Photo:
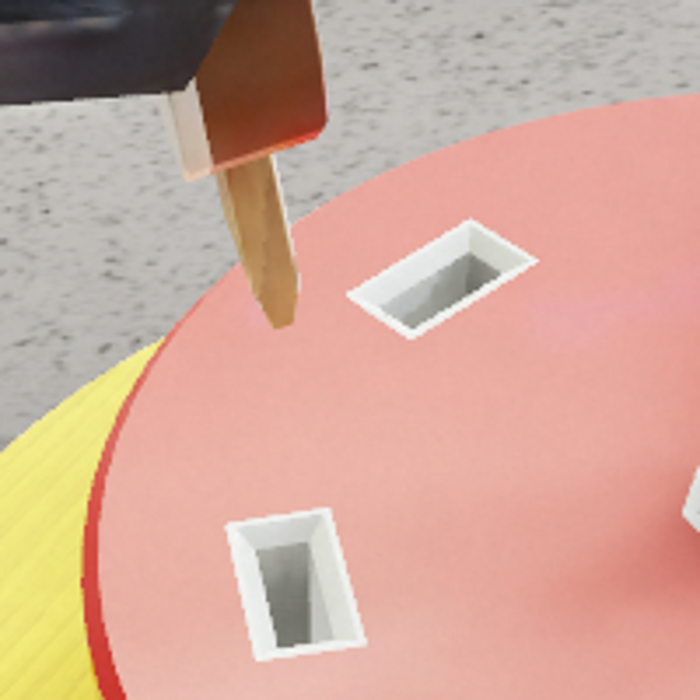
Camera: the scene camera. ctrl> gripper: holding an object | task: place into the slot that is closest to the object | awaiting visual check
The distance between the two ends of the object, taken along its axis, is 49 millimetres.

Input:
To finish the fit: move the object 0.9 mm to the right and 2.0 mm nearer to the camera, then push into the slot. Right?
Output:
Not yet. Tilt the object's rear end 8.1 degrees to the right, pivoting on its leading end. Twist it 3.1 degrees clockwise, as seen from its rear end. Then make that move, and push it straight in.
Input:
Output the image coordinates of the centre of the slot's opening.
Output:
(293, 582)
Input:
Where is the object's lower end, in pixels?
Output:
(272, 294)
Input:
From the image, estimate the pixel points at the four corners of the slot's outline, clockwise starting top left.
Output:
(241, 531), (318, 519), (348, 636), (267, 648)
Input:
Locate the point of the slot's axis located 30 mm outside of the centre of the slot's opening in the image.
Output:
(285, 273)
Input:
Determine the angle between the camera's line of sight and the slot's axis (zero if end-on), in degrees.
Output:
40.9
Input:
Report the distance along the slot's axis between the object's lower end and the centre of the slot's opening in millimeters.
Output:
26.6 mm
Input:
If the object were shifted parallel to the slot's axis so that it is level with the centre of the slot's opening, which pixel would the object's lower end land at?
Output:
(281, 563)
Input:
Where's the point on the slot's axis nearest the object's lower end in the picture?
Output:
(286, 313)
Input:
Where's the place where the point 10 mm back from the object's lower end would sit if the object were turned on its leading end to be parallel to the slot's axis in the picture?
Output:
(268, 169)
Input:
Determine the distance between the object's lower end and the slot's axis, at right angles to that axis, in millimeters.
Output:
2.2
